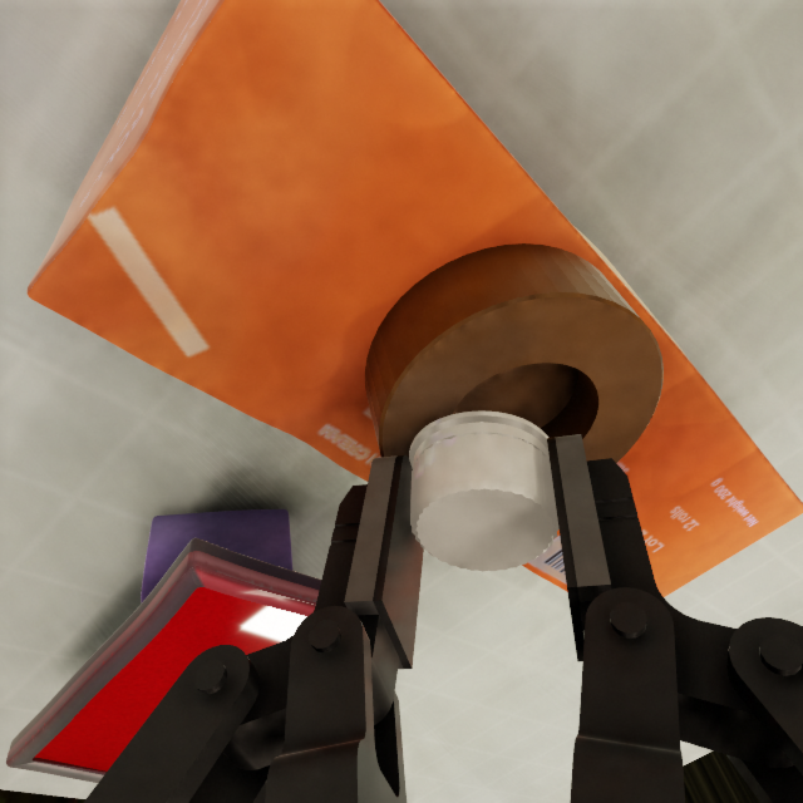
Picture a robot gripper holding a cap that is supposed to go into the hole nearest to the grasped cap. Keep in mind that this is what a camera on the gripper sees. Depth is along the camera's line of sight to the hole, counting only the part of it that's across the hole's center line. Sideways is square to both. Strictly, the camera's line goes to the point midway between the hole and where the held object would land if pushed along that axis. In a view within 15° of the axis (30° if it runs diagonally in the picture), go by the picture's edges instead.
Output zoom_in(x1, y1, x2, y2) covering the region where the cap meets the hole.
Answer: zoom_in(250, 210, 710, 670)
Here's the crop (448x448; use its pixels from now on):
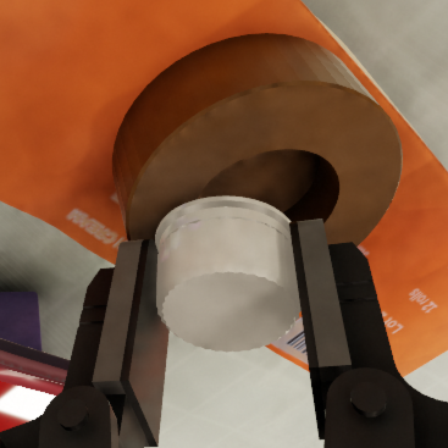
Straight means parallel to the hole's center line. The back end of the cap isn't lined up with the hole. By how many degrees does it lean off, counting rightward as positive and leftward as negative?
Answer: -15°
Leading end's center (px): (225, 245)
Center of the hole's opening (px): (266, 206)
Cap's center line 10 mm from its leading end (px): (226, 279)
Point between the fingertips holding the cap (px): (226, 280)
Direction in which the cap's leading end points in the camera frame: [0.08, -0.65, 0.75]
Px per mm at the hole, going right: 4.5
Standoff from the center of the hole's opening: 4.9 mm
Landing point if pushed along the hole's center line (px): (219, 230)
